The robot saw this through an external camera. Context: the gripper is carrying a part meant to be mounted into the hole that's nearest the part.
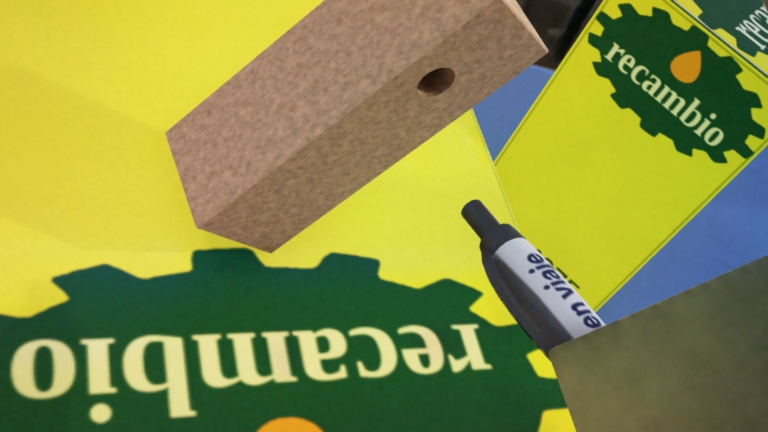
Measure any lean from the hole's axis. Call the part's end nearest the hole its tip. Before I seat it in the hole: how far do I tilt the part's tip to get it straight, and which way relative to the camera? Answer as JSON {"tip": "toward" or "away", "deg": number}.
{"tip": "toward", "deg": 10}
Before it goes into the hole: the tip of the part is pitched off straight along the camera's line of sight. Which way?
Away from the lens
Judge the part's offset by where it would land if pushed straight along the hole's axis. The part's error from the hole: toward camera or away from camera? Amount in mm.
Away from camera, 6.2 mm.
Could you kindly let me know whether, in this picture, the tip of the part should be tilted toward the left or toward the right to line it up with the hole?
The tip should be tilted toward the right.
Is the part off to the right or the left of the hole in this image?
The left
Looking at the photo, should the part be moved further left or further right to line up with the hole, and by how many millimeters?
Further right, 6.2 mm
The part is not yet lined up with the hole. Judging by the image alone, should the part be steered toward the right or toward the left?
Toward the right
